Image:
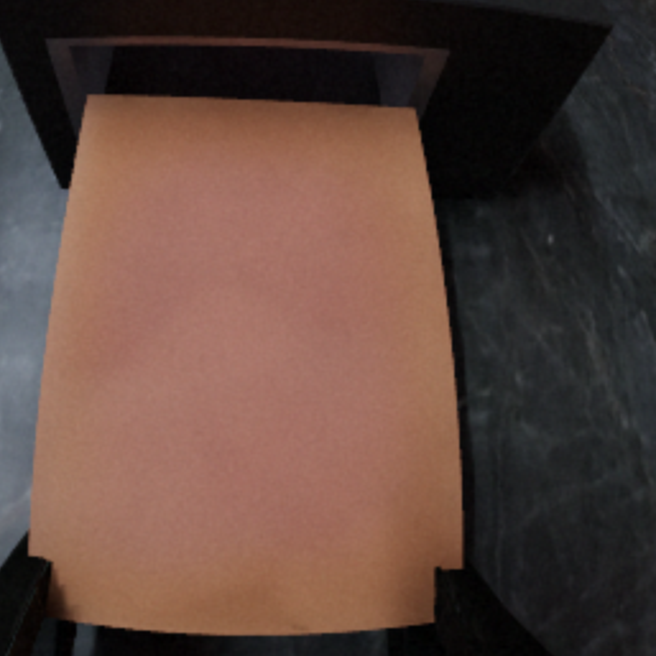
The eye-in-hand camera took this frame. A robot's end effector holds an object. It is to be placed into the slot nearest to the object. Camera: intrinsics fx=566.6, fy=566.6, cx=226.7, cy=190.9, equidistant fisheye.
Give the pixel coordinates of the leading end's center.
(249, 138)
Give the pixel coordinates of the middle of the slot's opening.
(245, 98)
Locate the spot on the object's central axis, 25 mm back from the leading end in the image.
(248, 237)
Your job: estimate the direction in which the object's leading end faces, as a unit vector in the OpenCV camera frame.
[0.03, -0.88, 0.48]
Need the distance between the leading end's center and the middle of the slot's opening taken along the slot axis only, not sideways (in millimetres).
3.4
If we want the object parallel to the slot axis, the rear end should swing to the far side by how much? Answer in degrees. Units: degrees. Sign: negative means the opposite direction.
-2
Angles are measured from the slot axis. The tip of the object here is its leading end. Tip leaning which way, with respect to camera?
Toward the camera.
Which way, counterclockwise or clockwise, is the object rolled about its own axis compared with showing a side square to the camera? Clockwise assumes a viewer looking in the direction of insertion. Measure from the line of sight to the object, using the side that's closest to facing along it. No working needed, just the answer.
Clockwise
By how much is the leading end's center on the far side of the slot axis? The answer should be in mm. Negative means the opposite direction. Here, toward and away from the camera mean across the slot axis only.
+10.0
